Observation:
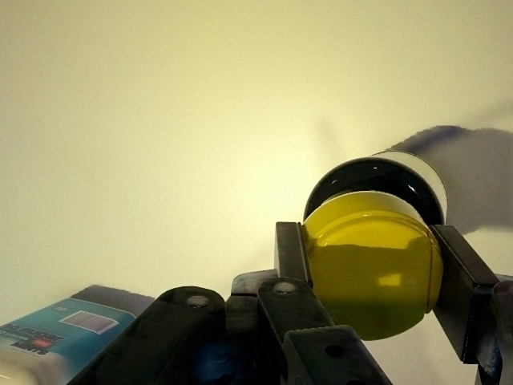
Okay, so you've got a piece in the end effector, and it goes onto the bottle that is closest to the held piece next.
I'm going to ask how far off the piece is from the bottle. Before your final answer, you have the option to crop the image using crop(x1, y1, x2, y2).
crop(290, 170, 500, 380)
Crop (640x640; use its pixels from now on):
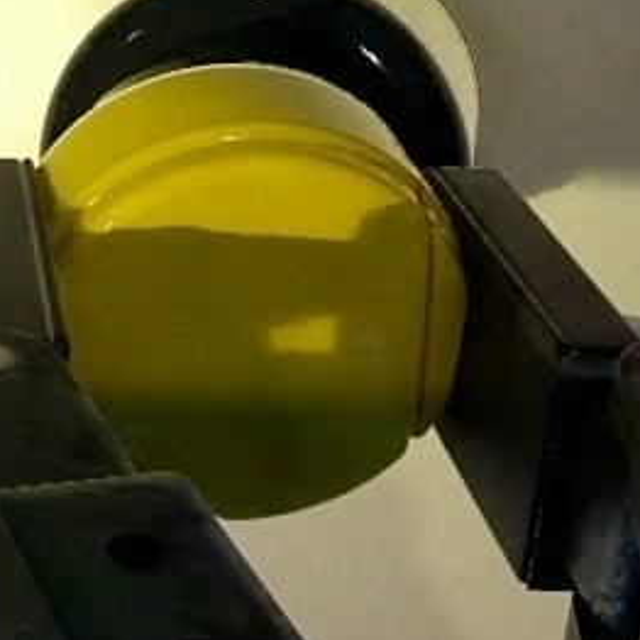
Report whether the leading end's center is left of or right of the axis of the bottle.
right
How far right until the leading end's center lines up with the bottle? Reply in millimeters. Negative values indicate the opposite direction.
-2
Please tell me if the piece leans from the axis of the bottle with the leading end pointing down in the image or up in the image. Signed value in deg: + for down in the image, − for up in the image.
-21
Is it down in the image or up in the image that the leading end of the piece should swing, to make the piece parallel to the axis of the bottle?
down
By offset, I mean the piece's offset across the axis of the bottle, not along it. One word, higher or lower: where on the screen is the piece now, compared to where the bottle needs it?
lower
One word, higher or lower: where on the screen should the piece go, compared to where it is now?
higher
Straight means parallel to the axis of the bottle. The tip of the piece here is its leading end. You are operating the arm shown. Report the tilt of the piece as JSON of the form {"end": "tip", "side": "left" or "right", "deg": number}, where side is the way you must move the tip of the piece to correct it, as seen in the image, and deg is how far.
{"end": "tip", "side": "right", "deg": 19}
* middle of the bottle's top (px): (208, 216)
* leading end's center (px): (216, 248)
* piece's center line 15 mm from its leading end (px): (246, 340)
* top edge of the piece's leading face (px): (235, 63)
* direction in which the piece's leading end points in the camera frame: [-0.02, -0.45, 0.89]
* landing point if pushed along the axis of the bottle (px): (231, 229)
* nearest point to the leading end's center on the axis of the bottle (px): (192, 234)
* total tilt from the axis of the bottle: 29 degrees
